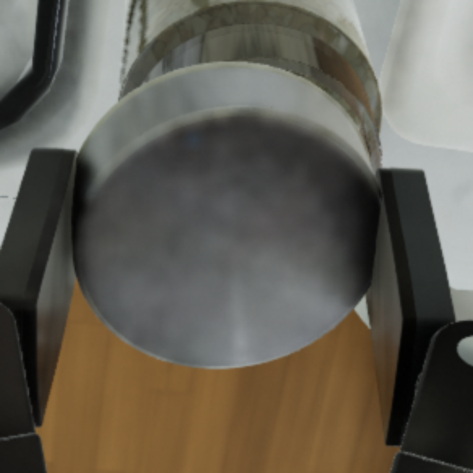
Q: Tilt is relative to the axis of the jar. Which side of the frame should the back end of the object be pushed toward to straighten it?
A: Left
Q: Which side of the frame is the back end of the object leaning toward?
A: Right
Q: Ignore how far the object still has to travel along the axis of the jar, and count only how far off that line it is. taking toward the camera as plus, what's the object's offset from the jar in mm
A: -1.9 mm
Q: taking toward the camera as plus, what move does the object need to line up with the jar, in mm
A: +1.9 mm
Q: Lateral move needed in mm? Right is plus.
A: 5.5 mm
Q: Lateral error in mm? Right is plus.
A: -5.5 mm
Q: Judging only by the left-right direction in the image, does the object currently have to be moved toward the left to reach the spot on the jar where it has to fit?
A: No
